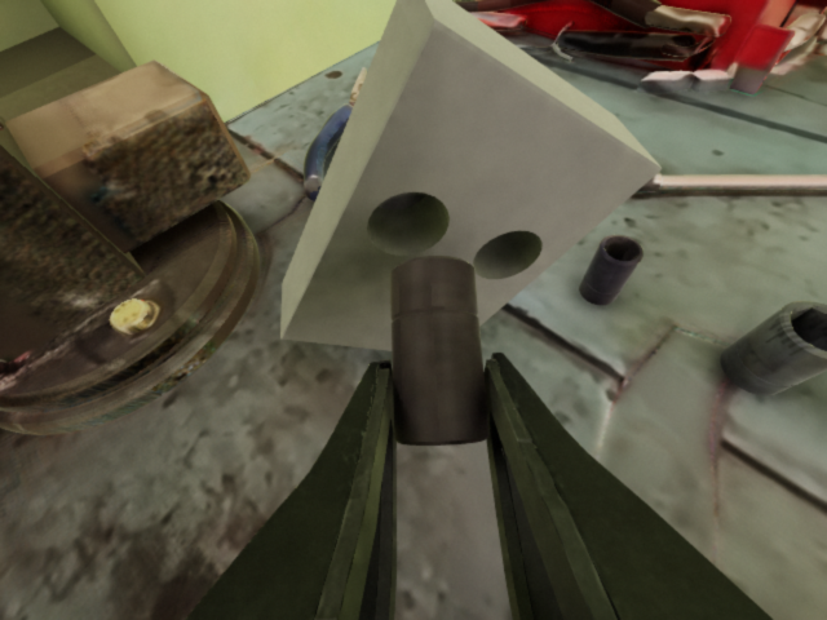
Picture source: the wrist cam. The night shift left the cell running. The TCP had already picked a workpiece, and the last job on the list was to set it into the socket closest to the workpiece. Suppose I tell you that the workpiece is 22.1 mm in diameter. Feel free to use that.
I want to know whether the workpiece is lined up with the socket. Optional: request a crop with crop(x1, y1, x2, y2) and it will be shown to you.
crop(180, 100, 600, 520)
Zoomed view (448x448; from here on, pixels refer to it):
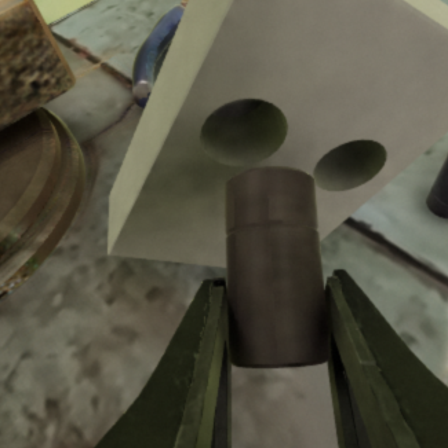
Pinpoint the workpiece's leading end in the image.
x=269, y=182
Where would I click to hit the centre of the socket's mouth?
x=244, y=135
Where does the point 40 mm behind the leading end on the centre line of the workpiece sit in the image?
x=279, y=351
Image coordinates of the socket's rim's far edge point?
x=252, y=164
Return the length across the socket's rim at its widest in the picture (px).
89 px
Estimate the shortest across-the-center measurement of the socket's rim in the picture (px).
66 px
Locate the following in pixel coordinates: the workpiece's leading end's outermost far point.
x=274, y=195
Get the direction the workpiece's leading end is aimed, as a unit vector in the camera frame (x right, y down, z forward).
[-0.04, -0.97, 0.25]
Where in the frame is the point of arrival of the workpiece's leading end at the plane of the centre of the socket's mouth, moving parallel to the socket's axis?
x=256, y=132
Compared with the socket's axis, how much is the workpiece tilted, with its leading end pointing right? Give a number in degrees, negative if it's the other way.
10
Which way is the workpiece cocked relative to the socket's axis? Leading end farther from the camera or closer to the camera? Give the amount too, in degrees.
closer, 18°
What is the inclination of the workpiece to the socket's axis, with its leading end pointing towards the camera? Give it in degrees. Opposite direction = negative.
18
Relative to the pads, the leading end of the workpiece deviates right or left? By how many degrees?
0°
